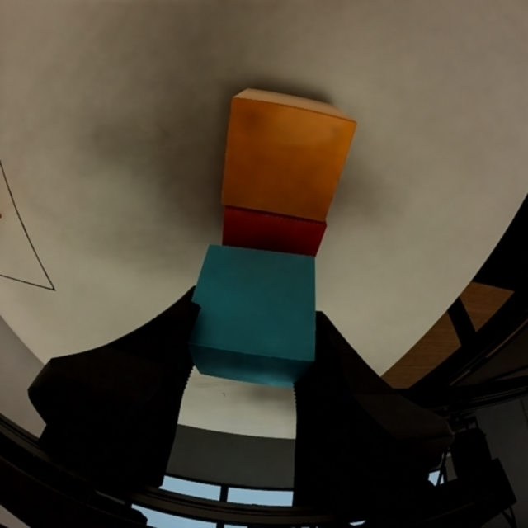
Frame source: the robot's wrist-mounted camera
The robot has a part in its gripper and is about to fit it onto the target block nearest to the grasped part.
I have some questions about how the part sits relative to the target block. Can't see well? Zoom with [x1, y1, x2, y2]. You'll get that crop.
[170, 120, 420, 370]
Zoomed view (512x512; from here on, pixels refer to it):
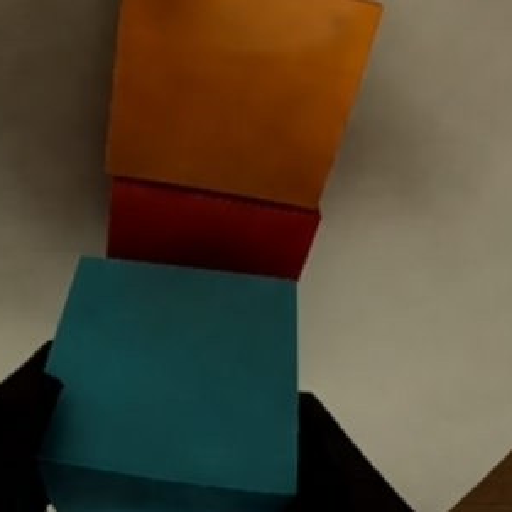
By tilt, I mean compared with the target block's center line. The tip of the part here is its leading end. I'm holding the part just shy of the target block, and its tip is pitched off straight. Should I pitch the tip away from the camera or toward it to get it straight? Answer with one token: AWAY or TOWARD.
AWAY
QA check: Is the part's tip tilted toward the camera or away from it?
The tip is tilted 10° toward the camera.
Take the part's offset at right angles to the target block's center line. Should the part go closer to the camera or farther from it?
Closer
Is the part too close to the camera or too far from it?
Too far
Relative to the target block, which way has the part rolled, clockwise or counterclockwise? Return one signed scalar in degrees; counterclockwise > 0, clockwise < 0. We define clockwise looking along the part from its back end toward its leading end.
+5
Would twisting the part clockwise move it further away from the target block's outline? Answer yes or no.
No
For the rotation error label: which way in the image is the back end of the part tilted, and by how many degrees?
Left, 2°
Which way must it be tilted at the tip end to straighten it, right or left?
left
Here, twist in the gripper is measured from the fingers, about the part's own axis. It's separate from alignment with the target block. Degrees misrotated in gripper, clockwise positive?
-9°
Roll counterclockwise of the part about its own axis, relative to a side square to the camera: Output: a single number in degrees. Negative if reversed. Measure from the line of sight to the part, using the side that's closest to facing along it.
+2
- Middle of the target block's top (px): (201, 279)
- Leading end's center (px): (182, 329)
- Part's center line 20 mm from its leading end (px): (169, 414)
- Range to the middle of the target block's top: 11.1 cm
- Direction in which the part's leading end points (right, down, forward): [0.11, -0.78, 0.62]
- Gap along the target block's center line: 5.8 mm
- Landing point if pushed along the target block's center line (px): (184, 309)
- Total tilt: 10°
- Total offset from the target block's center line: 9.4 mm
